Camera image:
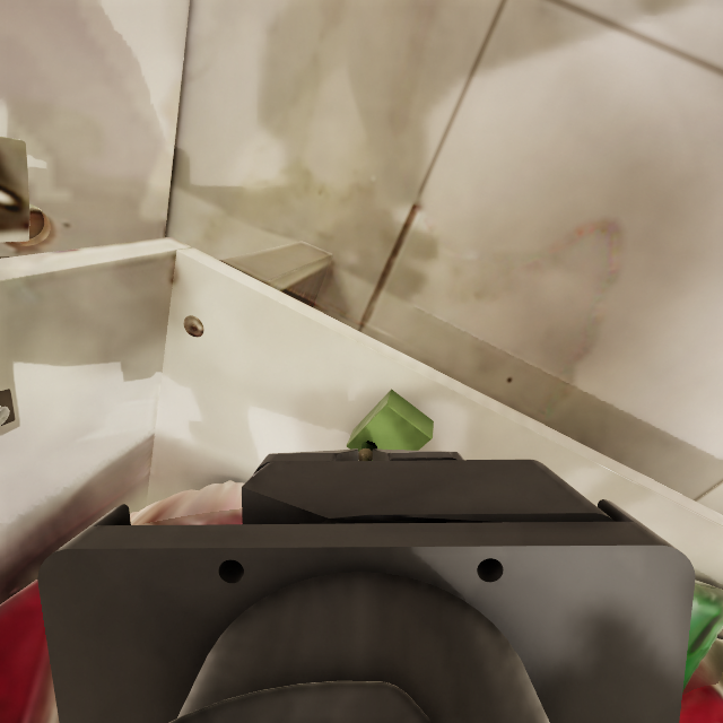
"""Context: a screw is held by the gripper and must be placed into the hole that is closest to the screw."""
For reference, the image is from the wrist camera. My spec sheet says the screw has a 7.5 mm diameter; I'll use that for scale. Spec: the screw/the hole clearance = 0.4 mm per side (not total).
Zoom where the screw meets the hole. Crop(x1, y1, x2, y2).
crop(300, 380, 420, 500)
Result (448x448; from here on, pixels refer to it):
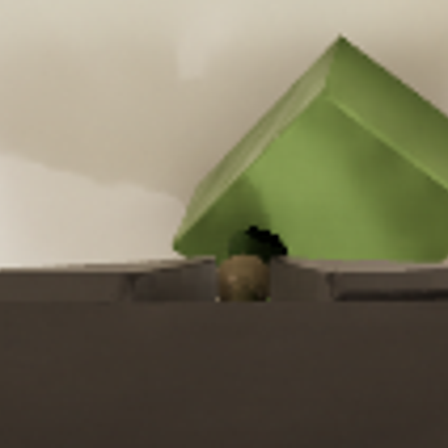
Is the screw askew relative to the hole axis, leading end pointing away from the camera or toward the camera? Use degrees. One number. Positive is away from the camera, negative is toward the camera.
17.8
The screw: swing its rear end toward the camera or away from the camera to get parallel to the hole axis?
away
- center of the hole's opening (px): [257, 253]
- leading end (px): [243, 281]
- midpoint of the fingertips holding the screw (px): [244, 309]
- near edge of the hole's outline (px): [265, 229]
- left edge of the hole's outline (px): [227, 242]
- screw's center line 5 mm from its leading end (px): [243, 299]
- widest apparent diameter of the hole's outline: 64 px
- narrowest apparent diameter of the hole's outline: 49 px
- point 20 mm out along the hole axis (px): [222, 360]
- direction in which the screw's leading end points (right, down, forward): [0.01, -0.17, 0.99]
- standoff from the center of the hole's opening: 6.0 mm
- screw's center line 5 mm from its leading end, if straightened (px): [234, 307]
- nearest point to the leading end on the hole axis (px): [248, 282]
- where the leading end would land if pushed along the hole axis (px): [253, 251]
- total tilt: 19.6°
